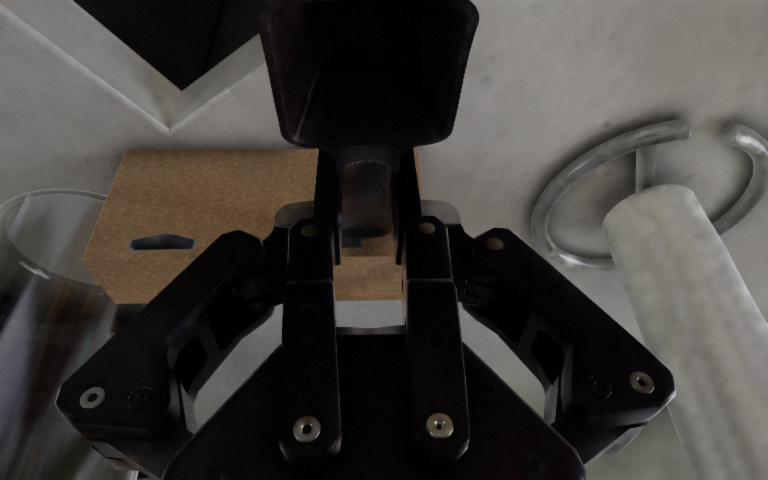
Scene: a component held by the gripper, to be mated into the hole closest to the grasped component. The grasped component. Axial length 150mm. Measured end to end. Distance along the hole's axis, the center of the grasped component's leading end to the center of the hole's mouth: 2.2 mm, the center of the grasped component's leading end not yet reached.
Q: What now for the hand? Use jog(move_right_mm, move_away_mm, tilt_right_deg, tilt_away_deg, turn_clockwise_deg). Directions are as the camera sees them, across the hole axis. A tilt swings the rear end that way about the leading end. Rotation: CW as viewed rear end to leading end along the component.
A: jog(-15.1, 0.4, 1, 19, 0)
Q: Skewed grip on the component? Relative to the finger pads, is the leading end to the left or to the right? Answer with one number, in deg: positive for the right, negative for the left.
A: 0
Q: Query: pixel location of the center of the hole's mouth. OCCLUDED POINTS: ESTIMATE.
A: [330, 240]
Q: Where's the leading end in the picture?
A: [363, 236]
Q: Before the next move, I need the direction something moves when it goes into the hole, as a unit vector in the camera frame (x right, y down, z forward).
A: [-0.02, 0.60, 0.80]
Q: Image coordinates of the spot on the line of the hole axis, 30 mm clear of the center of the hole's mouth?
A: [326, 197]
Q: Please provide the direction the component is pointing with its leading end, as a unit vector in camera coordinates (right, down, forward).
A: [-0.03, 0.31, 0.95]
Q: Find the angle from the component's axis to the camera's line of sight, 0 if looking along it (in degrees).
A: 19
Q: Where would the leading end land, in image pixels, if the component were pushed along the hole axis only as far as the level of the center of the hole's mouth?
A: [363, 239]
